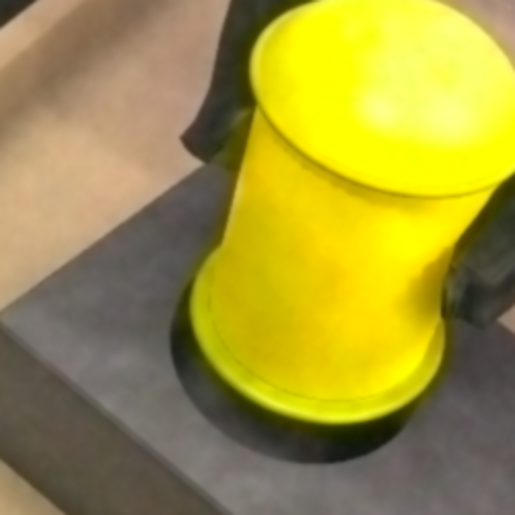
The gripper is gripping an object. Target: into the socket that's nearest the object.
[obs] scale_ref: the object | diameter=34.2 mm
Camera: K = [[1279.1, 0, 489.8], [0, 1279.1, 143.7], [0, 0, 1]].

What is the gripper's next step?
Swing the object's tail end 4° right and 3° towards the camera, pivoting on its leading end. Move the object 1 mm left and 2 mm towards the camera. Then slide it straight in.
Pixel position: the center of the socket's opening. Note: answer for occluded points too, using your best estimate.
(302, 346)
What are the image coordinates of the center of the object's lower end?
(319, 318)
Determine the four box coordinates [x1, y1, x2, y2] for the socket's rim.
[169, 243, 425, 464]
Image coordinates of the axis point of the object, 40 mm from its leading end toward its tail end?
(394, 95)
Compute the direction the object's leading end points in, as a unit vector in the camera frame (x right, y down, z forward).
[-0.30, 0.72, 0.63]
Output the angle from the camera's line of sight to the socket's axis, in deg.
37°
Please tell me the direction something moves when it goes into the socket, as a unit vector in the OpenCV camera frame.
[-0.35, 0.67, 0.66]
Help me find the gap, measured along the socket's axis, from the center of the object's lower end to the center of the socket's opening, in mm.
4 mm
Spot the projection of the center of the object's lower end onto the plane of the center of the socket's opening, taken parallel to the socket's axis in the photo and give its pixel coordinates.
(310, 337)
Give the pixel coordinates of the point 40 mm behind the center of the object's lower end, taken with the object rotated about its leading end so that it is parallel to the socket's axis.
(412, 114)
